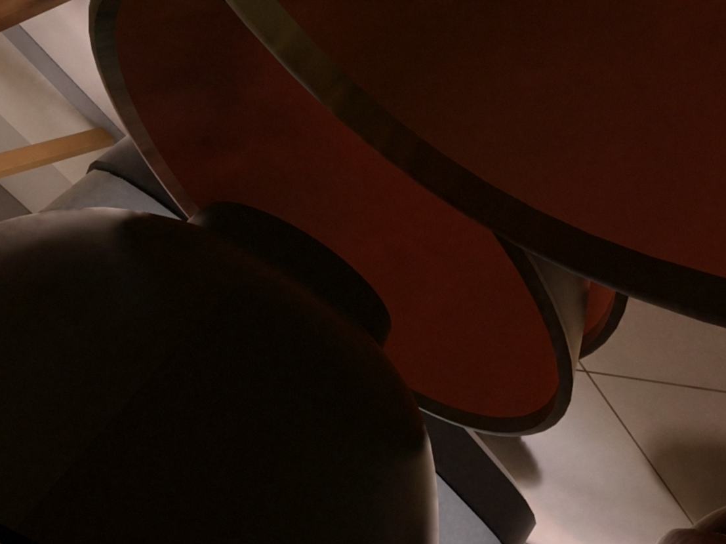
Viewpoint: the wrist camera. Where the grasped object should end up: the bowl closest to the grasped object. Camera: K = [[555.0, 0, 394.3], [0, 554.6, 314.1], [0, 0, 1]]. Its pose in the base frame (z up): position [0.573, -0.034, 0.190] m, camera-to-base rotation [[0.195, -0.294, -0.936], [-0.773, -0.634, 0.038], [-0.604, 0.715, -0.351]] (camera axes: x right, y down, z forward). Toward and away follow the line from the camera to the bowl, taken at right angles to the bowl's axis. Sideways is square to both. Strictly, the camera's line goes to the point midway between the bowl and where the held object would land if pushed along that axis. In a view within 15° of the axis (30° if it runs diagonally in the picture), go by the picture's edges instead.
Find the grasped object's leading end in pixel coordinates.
(295, 277)
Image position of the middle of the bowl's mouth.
(315, 259)
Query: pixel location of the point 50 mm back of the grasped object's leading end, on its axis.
(161, 477)
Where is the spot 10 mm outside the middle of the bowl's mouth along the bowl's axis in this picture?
(285, 291)
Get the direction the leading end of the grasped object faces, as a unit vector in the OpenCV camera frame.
[0.45, -0.81, 0.38]
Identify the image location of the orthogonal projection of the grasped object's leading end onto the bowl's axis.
(302, 273)
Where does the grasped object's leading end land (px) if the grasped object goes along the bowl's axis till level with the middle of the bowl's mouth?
(308, 264)
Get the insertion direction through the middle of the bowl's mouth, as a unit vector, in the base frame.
[0.00, 0.00, -1.00]
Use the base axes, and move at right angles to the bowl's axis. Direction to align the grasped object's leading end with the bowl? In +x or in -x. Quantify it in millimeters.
+x, 6.0 mm
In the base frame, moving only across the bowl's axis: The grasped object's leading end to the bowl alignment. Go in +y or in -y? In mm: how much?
-y, 1.8 mm
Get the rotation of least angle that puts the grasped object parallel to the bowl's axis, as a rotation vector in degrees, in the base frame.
[-10, -2, 0]
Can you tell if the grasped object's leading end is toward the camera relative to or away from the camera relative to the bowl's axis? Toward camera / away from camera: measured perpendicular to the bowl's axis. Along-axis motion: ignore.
Away
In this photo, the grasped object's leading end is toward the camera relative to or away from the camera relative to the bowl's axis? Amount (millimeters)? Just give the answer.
Away, 6.3 mm
